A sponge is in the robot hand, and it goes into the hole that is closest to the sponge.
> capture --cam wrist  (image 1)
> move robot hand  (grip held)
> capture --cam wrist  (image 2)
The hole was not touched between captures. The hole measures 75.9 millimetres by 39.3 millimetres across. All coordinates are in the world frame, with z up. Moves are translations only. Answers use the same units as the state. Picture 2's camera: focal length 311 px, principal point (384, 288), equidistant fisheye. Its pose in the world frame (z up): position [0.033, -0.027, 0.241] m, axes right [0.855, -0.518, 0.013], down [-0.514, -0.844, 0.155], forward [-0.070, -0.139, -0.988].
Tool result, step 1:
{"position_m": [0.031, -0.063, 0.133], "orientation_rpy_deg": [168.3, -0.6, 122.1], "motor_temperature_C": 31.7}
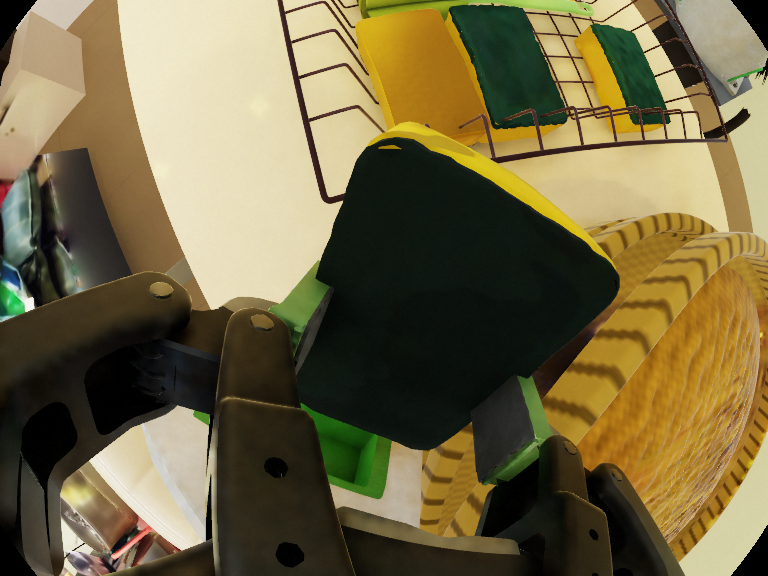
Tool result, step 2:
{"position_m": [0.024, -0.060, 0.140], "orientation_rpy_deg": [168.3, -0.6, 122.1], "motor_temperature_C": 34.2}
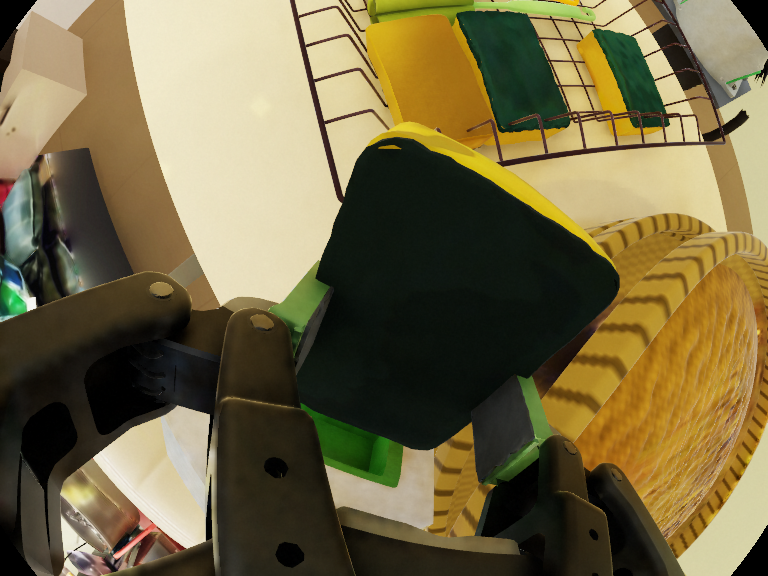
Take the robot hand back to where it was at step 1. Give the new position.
[0.031, -0.063, 0.133]

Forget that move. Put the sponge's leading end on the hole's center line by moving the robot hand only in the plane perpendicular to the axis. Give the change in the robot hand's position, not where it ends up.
[-0.008, 0.010, 0.004]
